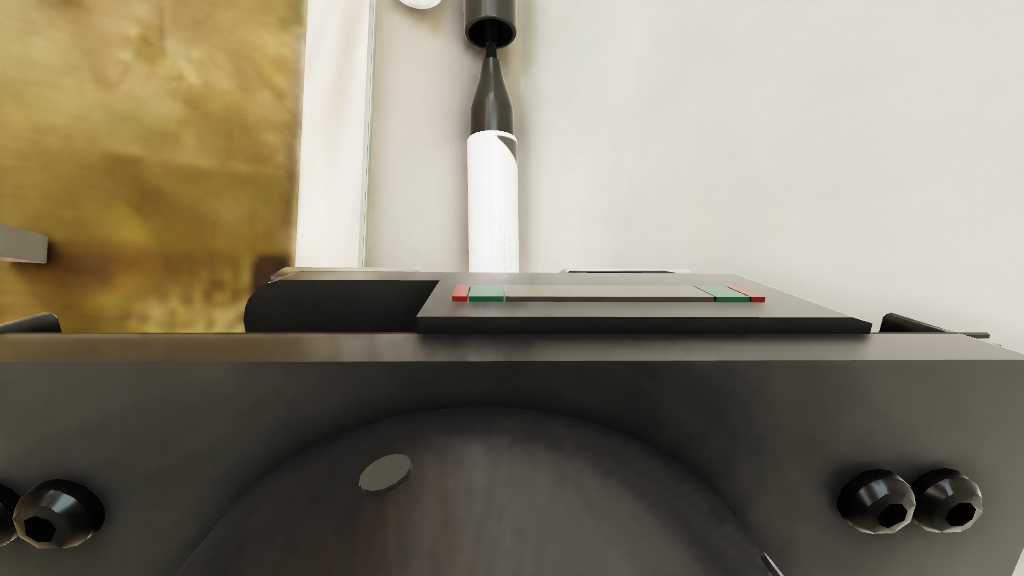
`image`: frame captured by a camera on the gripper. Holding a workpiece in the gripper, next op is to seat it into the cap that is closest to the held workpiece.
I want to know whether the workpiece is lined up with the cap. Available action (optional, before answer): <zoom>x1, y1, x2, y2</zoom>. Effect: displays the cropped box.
<zoom>420, 0, 580, 160</zoom>
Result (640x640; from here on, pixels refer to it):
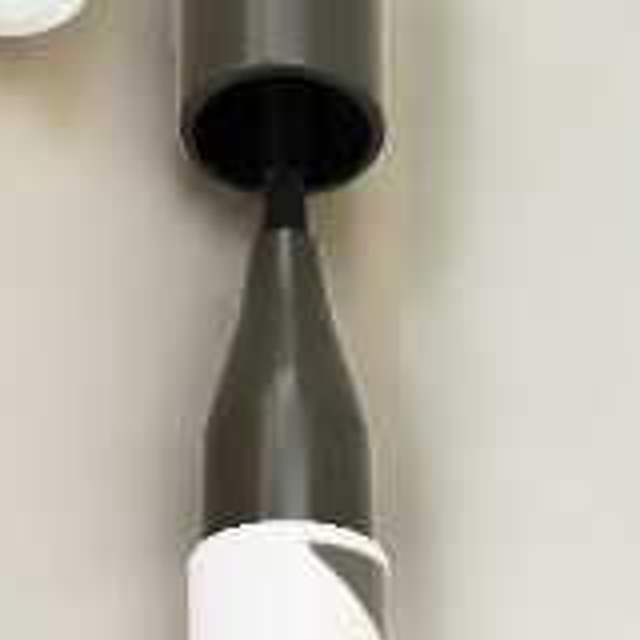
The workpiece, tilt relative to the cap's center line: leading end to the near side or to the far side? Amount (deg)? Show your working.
If it were straight, the workpiece would be seen about 58° from end-on
It's seen about 57° from end-on
Its rear end leans 58 - 57 = 1° to the near side, so its leading end points to the far side
Answer: Far side, 1°
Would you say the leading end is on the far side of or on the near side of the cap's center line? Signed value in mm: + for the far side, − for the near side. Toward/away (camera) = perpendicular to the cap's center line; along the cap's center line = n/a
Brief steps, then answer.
Leading end at (283, 166), cap at (282, 136)
Gap along the axis ≈ 0.8 mm
Pushed straight in, it lands at (283, 157)
Its miss has a component of 20.8 px to the far side
Scale that way ≈ 7.36 px/mm
Offset = 20.8 / 7.36 = 2.8 mm
Answer: +2.8
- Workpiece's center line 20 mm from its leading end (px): (286, 394)
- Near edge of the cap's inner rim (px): (282, 75)
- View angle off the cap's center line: 58°
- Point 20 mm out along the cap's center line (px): (286, 372)
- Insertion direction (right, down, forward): [-0.01, -1.00, -0.01]
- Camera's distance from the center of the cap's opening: 15.9 cm
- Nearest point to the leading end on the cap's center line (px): (283, 145)
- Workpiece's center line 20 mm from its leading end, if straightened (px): (286, 397)
